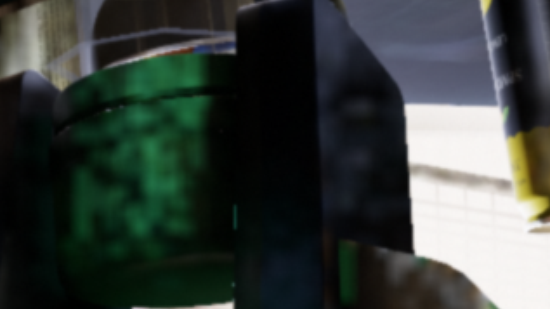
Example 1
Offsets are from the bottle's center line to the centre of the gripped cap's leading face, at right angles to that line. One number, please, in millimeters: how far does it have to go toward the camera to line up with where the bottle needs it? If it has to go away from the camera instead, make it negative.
+1.7 mm
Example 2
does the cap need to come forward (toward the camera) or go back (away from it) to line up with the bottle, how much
forward, 1.7 mm
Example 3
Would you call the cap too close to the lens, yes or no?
No
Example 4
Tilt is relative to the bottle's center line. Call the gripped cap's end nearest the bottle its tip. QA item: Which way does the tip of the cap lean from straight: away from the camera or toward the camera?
The tip leans 7° away from the camera.
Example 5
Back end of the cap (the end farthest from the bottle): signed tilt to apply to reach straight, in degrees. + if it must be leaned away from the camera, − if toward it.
7°
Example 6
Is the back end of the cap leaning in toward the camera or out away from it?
toward
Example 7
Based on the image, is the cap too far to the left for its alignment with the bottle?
No
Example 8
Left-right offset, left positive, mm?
-2.5 mm
